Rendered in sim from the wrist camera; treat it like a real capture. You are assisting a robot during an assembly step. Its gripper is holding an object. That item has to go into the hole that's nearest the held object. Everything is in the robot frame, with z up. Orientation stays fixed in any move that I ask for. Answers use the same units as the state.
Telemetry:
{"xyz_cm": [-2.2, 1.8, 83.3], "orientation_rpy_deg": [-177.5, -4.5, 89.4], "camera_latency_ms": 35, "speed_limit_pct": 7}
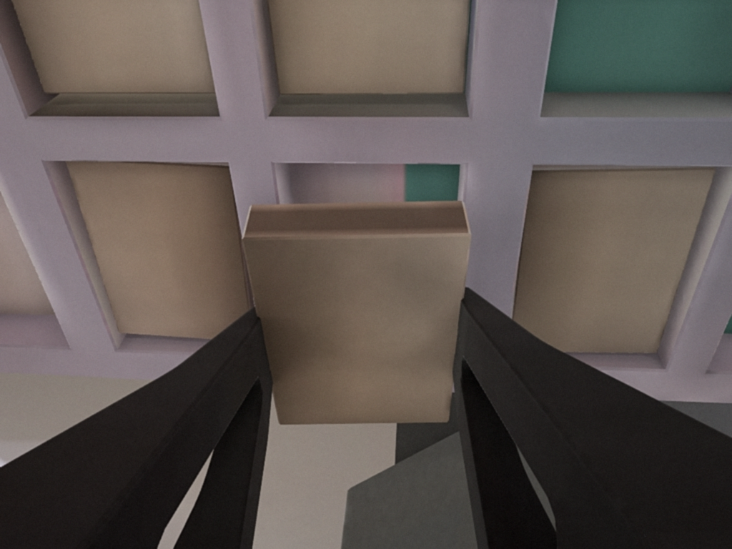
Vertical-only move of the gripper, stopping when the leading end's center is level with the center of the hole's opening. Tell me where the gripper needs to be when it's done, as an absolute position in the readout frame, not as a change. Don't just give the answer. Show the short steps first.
Now at [-2.2, 1.8, 83.3]
Move by [0.0, 0.0, -1.9]
x: -2.2 + 0.0 = -2.2
y: 1.8 + 0.0 = 1.8
z: 83.3 - 1.9 = 81.4
=> [-2.2, 1.8, 81.4]
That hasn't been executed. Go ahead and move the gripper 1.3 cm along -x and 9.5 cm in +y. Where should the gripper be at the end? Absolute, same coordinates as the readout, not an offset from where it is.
[-3.5, 11.3, 83.3]
